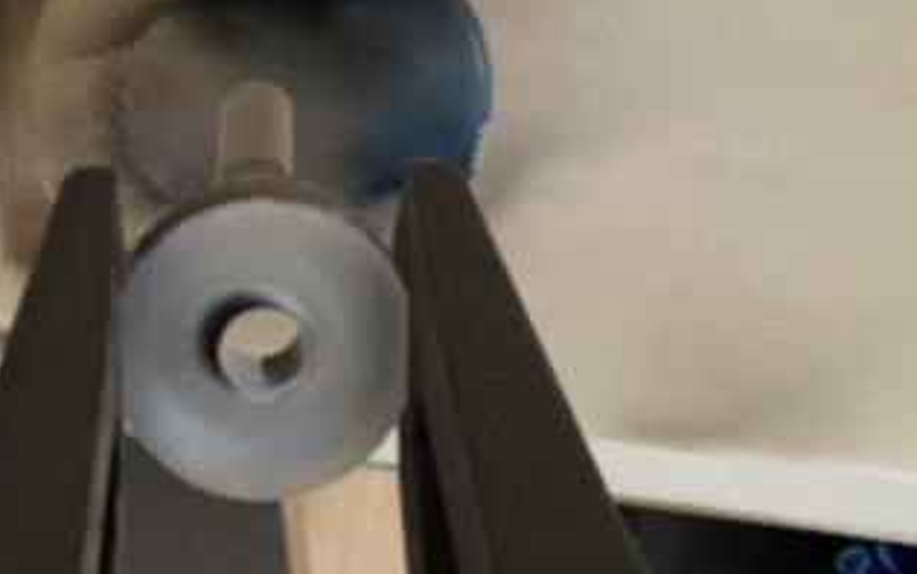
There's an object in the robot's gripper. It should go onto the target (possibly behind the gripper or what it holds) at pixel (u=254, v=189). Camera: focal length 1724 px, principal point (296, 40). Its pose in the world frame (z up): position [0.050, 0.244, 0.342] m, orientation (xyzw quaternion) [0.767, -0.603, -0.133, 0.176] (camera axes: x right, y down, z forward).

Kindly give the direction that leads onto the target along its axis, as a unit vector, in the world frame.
[0.00, 0.00, -1.00]

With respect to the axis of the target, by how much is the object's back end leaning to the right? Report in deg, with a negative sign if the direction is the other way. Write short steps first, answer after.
Leading end at (259, 316)
10 mm back along its center line: (265, 358)
If it were straight, that would be at (258, 401)
The difference has a component of 5.9 px to the right
At about 14.92 px/mm, that's 5.9 / 14.92 = 0.4 mm
Its back end leans asin(0.4 / 10) = 2° that way, so its leading end points to the left
Answer: 2

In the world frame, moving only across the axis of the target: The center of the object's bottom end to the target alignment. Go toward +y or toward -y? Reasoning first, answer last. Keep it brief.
Move to the right ≈ -0.6 mm, along [0.21, -0.98, 0.00]
Move further from the camera ≈ -8.0 mm, along [-0.98, -0.21, 0.00]
y: -0.6 × -0.98 + -8.0 × -0.21 = 2.3 mm
Answer: +y

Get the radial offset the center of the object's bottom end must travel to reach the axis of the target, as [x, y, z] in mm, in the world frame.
[7.7, 2.3, 0.0]

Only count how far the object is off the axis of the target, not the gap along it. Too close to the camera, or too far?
Too far.

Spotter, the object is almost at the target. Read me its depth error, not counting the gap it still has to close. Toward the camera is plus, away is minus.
-8.0 mm

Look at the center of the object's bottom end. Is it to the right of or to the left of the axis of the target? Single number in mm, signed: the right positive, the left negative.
0.6

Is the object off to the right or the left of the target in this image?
The right

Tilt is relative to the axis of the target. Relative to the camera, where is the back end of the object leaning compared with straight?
Toward the camera

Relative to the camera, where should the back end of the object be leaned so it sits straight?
Away from the camera

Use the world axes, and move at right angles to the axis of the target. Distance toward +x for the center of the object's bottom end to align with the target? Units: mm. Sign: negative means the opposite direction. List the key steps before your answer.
Move to the right ≈ -0.6 mm, along [0.21, -0.98, 0.00]
Move further from the camera ≈ -8.0 mm, along [-0.98, -0.21, 0.00]
x: -0.6 × 0.21 + -8.0 × -0.98 = 7.7 mm
Answer: 7.7

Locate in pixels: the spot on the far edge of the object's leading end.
(258, 455)

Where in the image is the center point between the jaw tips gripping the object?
(260, 201)

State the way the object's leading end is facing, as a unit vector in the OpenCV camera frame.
[-0.06, -0.13, 0.99]

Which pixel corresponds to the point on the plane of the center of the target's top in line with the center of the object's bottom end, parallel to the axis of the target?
(260, 282)
